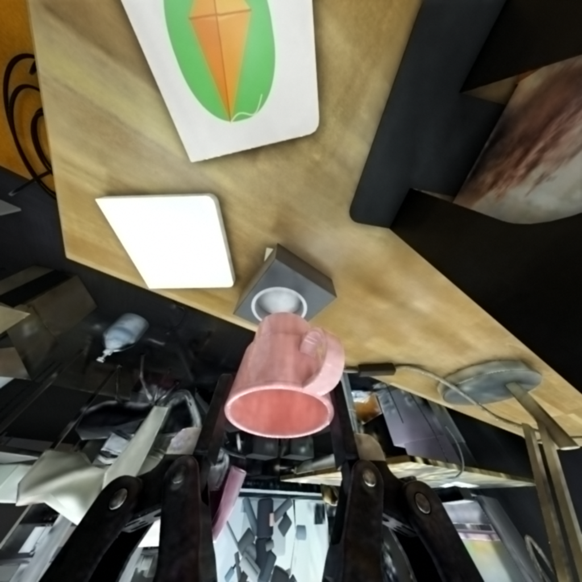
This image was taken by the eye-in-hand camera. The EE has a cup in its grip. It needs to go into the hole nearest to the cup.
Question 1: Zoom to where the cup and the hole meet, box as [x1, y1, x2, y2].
[130, 220, 380, 470]
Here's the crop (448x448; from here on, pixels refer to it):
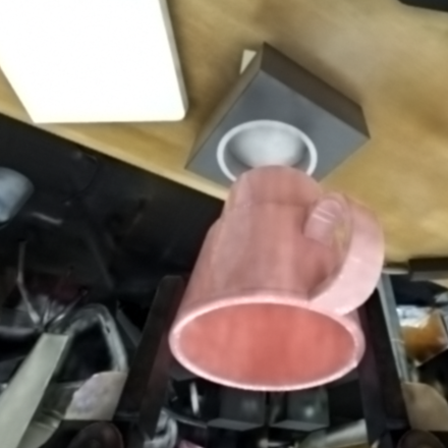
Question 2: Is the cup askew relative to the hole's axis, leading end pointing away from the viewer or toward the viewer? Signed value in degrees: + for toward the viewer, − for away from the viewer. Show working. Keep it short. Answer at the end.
Leading end at (276, 200)
50 mm back along its center line: (269, 302)
If it were straight, that would be at (270, 310)
The difference has a component of 6.6 px toward the viewer
At about 1.17 px/mm, that's 6.6 / 1.17 = 5.6 mm
Its rear end leans asin(5.6 / 50) = 6° that way, so its leading end points away from the viewer
Answer: -6
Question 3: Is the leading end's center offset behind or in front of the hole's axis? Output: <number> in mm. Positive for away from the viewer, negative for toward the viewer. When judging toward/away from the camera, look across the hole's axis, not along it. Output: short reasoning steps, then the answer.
Leading end at (276, 200), hole at (267, 159)
Gap along the axis ≈ 34.9 mm
Pushed straight in, it lands at (278, 151)
Its miss has a component of 8.3 px toward the viewer
Scale that way ≈ 1.24 px/mm
Offset = 8.3 / 1.24 = 6.7 mm
Answer: -6.7
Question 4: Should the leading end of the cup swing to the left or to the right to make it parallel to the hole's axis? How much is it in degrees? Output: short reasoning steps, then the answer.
Leading end at (276, 200)
50 mm back along its center line: (269, 302)
If it were straight, that would be at (270, 310)
The difference has a component of 1.5 px to the left
At about 2.75 px/mm, that's 1.5 / 2.75 = 0.5 mm
Its rear end leans asin(0.5 / 50) = 1° that way, so its leading end points to the right
Answer: 1° left
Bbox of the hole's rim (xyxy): [222, 125, 310, 188]
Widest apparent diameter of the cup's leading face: 96 px
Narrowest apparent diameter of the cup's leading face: 69 px
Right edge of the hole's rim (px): (310, 162)
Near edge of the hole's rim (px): (268, 125)
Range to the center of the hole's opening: 18.9 cm
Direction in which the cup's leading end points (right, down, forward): [0.01, -0.54, 0.84]
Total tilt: 6°
